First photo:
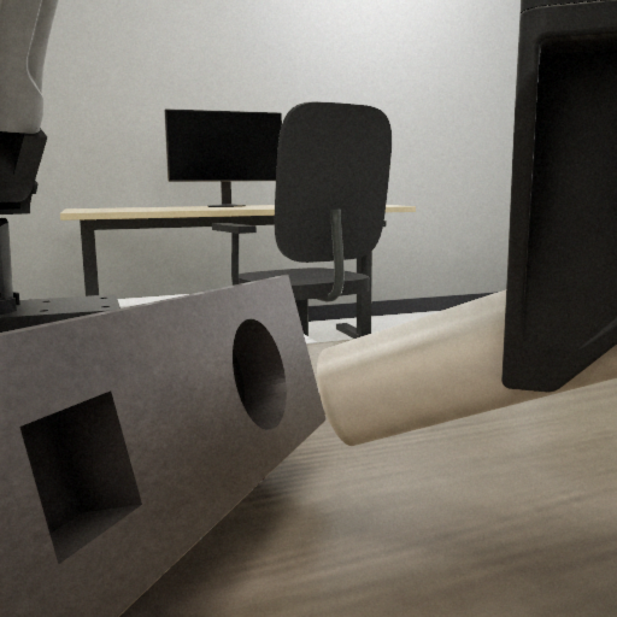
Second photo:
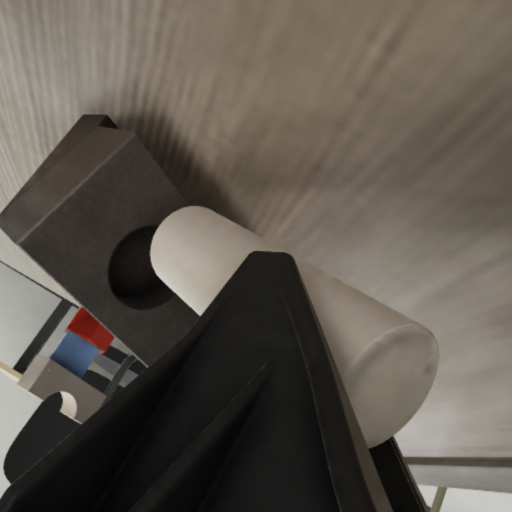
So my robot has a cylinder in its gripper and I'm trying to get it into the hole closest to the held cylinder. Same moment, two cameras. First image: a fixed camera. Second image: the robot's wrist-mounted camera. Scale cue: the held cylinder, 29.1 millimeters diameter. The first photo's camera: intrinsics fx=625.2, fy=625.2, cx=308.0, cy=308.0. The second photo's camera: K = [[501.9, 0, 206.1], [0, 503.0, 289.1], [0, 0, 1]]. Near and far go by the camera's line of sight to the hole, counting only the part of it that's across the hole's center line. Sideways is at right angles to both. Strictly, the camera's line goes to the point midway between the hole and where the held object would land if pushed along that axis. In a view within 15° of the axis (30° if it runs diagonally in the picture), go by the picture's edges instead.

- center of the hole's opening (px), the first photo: [261, 373]
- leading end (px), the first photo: [340, 396]
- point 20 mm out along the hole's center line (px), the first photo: [324, 360]
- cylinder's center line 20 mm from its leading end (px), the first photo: [404, 377]
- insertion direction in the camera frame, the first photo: [-0.91, 0.22, 0.35]
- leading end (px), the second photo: [189, 247]
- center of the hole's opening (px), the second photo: [149, 268]
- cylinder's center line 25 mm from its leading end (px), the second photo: [226, 274]
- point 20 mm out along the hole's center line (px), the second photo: [175, 284]
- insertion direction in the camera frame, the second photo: [-0.53, -0.31, 0.79]
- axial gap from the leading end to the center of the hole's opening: 19.7 mm
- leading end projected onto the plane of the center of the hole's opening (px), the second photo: [162, 234]
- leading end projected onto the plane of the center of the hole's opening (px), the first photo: [279, 407]
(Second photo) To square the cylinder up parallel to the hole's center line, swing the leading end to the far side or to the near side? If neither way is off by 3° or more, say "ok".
ok
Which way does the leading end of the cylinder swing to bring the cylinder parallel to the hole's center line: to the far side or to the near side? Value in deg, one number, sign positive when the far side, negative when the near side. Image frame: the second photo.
-1
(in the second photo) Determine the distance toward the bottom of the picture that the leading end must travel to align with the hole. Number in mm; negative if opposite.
13.4
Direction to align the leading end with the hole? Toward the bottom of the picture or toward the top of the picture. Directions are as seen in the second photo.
down
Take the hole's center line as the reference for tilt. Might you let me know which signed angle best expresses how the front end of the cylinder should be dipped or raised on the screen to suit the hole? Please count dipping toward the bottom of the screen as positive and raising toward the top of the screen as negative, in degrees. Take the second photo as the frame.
+5°
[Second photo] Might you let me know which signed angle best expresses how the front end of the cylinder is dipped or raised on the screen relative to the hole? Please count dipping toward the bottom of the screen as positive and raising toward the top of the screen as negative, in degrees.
-5°
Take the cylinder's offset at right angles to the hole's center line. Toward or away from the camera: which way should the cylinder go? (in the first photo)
Toward the camera
